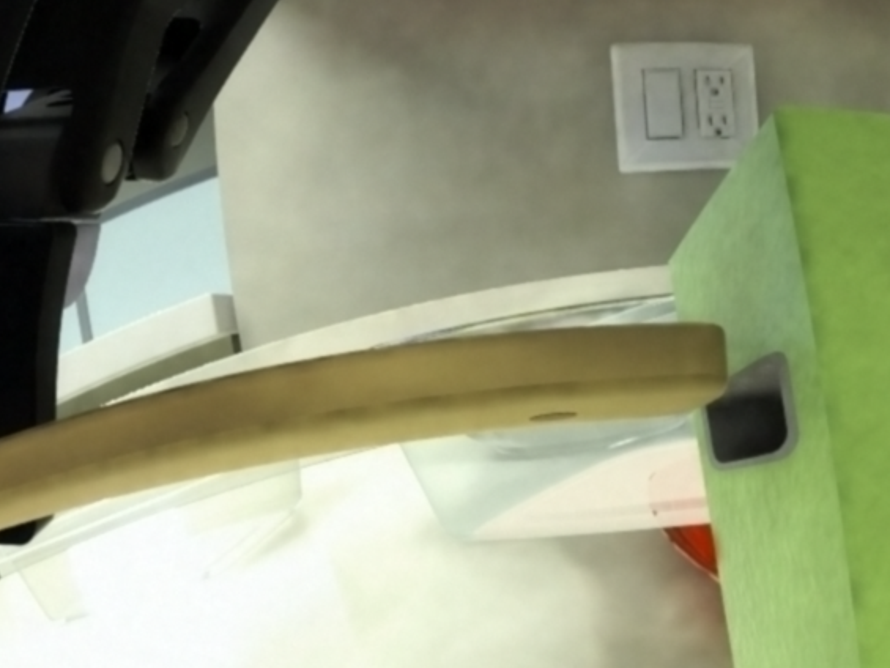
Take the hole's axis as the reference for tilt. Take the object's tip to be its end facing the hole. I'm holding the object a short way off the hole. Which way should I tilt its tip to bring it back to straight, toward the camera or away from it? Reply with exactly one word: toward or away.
toward
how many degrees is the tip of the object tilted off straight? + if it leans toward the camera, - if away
-2.7°
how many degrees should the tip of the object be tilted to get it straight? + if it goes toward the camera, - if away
+2.7°
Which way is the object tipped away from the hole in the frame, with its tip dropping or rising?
dropping
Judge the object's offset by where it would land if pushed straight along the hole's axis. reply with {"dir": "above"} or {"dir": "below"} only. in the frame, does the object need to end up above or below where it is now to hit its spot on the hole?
{"dir": "below"}
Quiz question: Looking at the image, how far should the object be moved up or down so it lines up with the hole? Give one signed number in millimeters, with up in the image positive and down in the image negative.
-5.1 mm
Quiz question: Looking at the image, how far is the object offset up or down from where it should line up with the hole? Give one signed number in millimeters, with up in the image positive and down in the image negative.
+5.1 mm
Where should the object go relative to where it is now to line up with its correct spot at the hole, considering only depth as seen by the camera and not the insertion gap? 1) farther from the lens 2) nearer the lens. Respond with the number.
1
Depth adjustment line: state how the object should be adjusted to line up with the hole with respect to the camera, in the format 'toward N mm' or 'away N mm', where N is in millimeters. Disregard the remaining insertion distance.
away 3.7 mm
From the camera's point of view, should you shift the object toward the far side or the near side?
The far side
